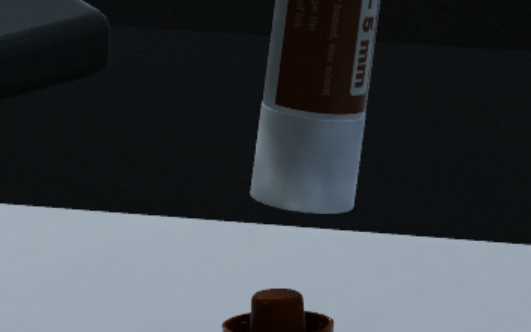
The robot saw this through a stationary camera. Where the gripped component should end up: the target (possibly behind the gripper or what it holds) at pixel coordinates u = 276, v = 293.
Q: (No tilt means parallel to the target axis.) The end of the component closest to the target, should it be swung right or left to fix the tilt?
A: It should be swung right.
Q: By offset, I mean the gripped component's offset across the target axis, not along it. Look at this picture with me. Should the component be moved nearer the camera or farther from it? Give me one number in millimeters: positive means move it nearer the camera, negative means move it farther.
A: +1.7 mm
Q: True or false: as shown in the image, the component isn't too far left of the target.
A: True
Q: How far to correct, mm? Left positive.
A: 4.7 mm
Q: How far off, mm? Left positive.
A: -4.7 mm
